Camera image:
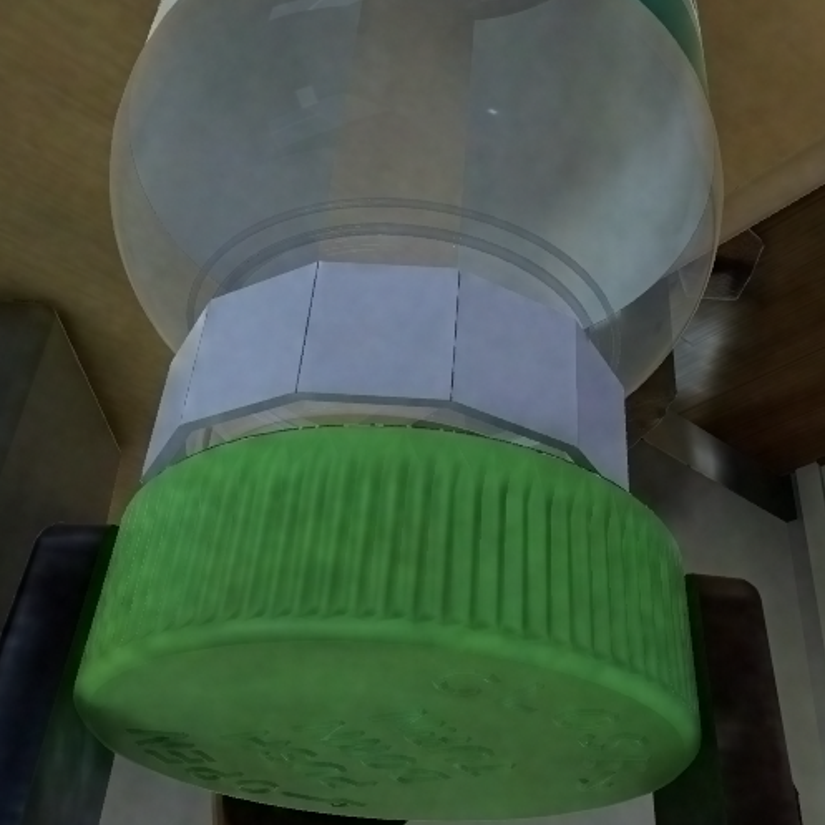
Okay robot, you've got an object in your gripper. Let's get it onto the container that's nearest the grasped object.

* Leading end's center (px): (401, 576)
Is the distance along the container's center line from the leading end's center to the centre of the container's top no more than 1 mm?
No
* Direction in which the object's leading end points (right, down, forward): [0.05, -0.81, 0.58]
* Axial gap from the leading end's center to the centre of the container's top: 0.0057 m
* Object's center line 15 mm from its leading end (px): (389, 716)
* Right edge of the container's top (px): (623, 545)
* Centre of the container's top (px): (385, 524)
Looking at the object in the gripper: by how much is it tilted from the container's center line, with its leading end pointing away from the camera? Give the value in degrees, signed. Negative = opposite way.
+2
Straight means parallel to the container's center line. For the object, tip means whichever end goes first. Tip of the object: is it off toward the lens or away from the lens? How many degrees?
Away from the lens, 2°
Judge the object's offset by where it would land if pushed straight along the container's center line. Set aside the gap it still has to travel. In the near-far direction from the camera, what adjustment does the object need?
Move it nearer the camera.
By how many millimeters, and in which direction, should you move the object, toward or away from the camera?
0.6 mm toward the camera
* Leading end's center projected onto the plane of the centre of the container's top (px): (406, 528)
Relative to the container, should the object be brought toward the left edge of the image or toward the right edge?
It should be brought toward the left edge.
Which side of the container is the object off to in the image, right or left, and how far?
Right, 2.3 mm
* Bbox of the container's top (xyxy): [141, 392, 629, 612]
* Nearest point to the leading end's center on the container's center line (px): (380, 572)
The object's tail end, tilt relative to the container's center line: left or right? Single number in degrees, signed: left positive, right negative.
0
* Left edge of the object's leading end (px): (125, 553)
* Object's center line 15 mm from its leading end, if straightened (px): (388, 718)
